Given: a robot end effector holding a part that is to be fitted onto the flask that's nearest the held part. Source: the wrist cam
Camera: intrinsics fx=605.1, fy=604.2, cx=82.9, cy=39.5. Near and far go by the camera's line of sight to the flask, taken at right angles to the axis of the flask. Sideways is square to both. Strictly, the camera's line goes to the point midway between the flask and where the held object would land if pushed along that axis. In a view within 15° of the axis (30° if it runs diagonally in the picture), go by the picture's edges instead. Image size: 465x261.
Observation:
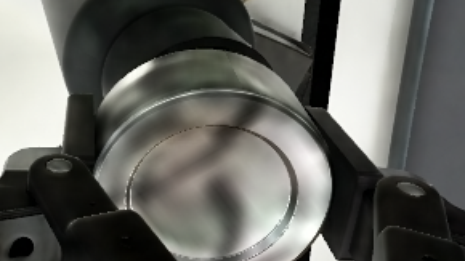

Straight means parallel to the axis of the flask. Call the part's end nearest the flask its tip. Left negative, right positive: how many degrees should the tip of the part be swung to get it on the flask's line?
-9°
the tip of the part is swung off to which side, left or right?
right
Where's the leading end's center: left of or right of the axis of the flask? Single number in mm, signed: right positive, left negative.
-6.3
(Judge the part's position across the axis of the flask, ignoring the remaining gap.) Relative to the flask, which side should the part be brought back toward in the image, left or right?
Right
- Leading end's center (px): (196, 147)
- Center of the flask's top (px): (201, 115)
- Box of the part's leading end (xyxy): [88, 48, 305, 235]
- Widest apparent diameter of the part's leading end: 218 px
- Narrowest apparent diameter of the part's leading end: 185 px
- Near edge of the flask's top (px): (159, 52)
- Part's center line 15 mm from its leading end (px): (205, 181)
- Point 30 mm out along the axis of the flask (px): (241, 170)
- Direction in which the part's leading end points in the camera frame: [0.02, -0.37, 0.93]
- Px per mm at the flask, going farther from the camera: 2.9
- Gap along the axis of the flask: 17.4 mm
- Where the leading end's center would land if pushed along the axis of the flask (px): (177, 117)
